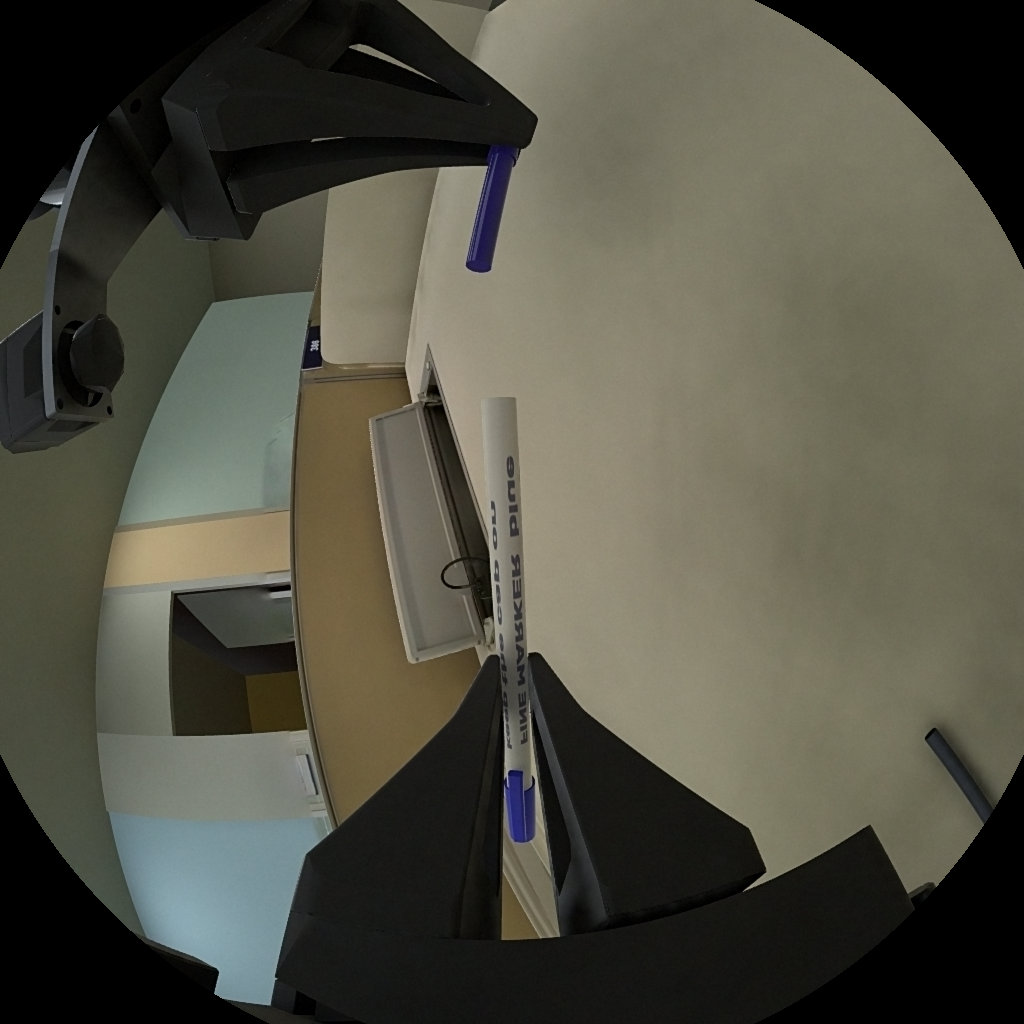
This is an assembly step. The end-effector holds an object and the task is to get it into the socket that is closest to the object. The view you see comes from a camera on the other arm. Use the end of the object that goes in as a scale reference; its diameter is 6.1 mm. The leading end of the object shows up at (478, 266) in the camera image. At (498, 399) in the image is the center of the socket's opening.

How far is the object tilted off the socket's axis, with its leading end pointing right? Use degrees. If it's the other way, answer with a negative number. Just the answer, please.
-11
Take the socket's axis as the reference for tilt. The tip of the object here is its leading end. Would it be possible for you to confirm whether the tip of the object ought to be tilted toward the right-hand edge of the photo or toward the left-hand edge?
It ought to be tilted toward the right-hand edge.
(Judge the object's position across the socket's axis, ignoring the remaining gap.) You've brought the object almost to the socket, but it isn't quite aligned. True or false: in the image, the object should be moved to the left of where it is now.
False
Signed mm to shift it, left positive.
-3.3 mm
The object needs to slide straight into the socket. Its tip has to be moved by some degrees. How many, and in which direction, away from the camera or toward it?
4 degrees, away from the camera.
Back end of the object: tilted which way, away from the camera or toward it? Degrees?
Away from the camera, 4°
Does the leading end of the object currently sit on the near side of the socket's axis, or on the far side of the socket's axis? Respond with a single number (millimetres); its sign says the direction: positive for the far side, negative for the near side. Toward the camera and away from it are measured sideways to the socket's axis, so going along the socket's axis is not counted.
-6.0
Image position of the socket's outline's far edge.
(498, 400)
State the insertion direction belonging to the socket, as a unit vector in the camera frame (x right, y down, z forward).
[0.05, 0.98, 0.17]
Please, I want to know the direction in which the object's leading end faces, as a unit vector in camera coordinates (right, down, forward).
[-0.13, 0.99, 0.10]
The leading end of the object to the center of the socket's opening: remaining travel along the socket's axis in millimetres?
31.4 mm
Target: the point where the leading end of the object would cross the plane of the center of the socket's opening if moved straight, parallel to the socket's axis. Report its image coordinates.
(483, 396)
